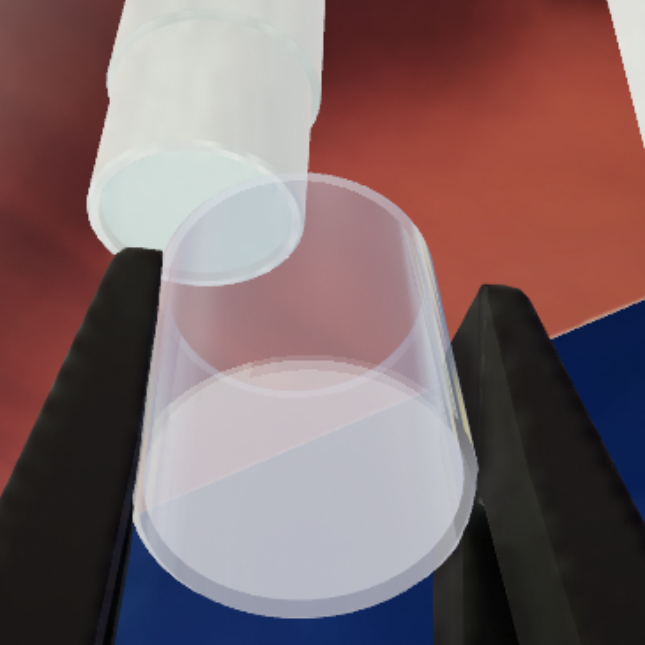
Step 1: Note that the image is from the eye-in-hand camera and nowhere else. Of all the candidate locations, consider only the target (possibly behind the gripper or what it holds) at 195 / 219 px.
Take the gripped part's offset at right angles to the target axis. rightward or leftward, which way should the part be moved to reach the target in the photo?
leftward

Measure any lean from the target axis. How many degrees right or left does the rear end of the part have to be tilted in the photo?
2.4° left.

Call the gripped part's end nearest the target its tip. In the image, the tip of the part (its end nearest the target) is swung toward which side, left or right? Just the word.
left

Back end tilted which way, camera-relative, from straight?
Toward the camera.

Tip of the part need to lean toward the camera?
Yes

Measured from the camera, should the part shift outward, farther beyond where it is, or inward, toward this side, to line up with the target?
Outward
